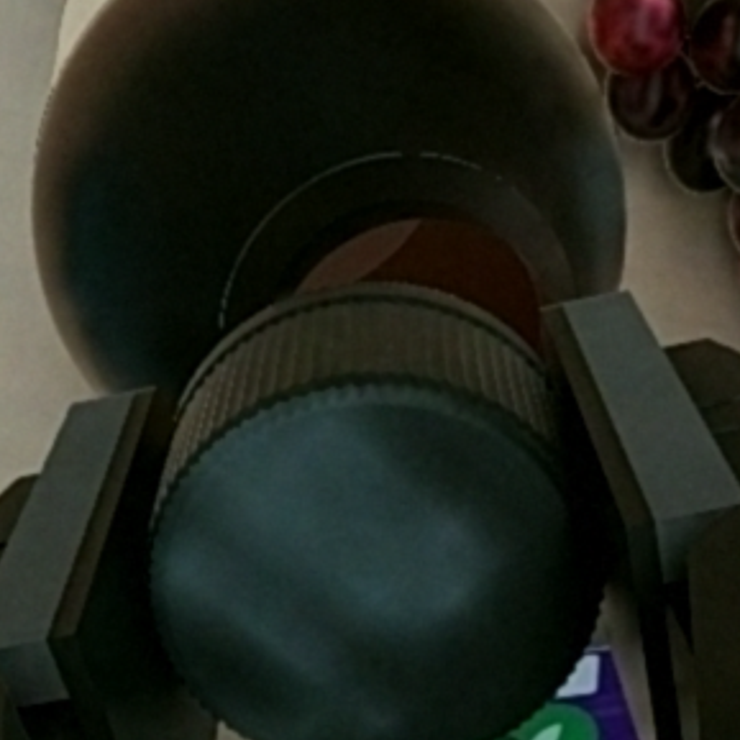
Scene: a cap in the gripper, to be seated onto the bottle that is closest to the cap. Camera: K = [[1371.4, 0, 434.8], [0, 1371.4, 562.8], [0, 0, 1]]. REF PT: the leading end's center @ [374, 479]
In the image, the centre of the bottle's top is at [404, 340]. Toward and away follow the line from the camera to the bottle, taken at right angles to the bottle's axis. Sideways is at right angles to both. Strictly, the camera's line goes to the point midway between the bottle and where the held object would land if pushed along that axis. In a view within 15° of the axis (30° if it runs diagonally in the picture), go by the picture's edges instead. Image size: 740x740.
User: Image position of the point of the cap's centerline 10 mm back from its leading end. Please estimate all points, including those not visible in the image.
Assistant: [375, 542]

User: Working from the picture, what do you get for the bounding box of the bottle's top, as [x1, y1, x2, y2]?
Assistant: [221, 156, 578, 503]

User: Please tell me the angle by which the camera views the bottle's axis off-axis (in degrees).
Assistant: 22.2 deg

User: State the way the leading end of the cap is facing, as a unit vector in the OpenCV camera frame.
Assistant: [-0.05, -0.49, 0.87]

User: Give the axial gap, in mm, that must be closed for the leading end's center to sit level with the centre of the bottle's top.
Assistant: 20.7 mm

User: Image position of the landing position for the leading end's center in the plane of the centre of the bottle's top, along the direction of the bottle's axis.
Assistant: [332, 382]

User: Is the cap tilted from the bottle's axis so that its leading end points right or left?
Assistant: Right

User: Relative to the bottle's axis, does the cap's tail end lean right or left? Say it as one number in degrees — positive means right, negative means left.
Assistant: -9.5
